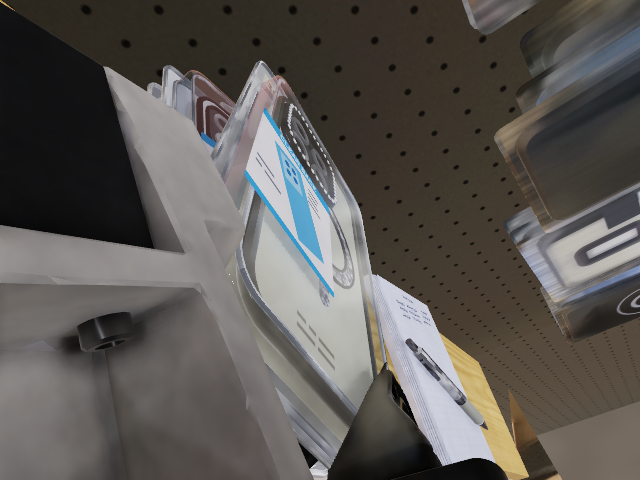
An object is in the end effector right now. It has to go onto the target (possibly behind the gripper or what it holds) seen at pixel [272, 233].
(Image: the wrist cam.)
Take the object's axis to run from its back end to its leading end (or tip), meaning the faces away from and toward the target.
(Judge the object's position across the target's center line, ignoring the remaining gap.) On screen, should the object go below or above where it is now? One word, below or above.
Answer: above

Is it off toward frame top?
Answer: No

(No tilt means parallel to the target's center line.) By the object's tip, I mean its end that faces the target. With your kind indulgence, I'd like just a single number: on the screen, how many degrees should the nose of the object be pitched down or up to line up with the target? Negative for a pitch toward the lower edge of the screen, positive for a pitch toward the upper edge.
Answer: -7°

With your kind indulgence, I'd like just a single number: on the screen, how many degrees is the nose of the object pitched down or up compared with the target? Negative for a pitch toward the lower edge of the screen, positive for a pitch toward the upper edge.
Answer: +7°

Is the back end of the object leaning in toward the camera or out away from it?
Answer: away
